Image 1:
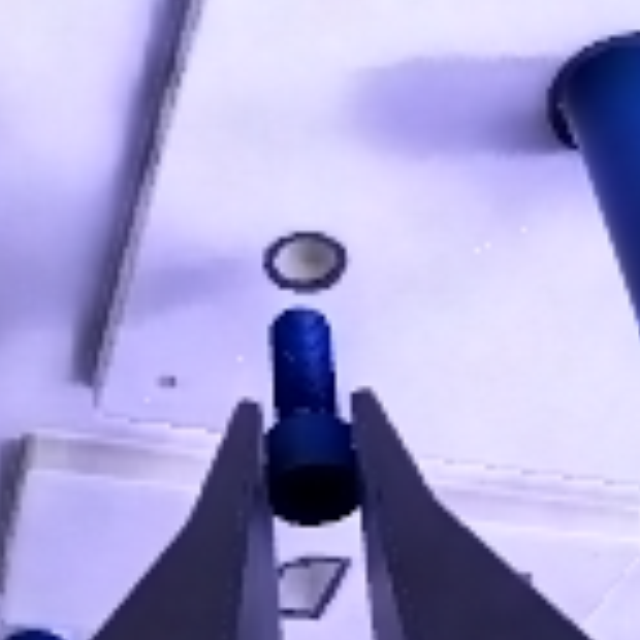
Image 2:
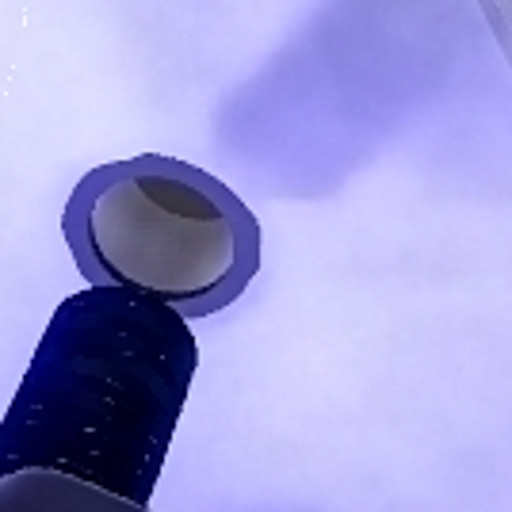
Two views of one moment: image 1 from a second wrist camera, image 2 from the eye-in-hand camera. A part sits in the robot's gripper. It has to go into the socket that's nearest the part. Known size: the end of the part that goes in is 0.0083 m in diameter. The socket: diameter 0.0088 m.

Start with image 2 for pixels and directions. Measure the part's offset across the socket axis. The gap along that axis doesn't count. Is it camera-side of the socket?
Yes.
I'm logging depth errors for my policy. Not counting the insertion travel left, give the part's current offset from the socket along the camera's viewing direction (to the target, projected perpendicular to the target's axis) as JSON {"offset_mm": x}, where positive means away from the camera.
{"offset_mm": -2}
